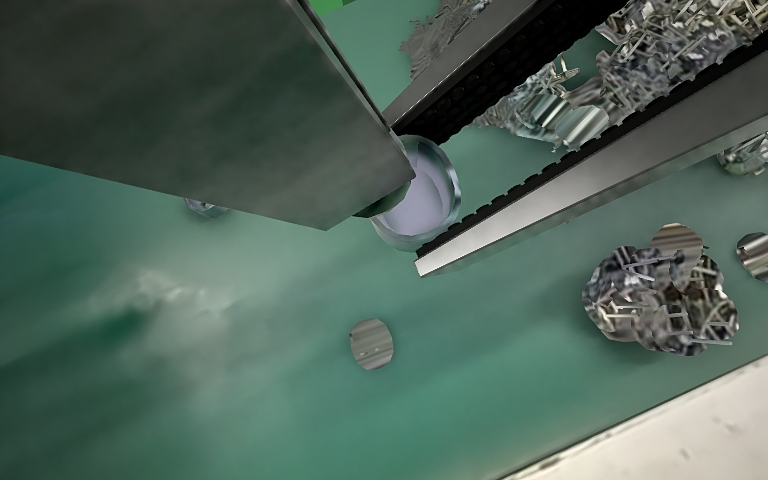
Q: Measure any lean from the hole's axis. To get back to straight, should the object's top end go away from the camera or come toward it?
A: Away

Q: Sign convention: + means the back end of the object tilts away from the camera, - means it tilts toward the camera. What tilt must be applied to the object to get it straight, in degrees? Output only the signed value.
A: +4.8

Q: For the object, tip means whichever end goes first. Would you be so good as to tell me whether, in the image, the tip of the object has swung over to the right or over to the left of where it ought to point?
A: It has swung 12.6° over to the right.

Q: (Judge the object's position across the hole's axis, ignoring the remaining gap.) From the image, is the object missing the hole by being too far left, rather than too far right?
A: Yes

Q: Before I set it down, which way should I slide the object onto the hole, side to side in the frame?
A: Right

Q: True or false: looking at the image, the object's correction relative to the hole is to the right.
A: True

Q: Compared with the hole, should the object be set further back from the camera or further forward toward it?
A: Further forward
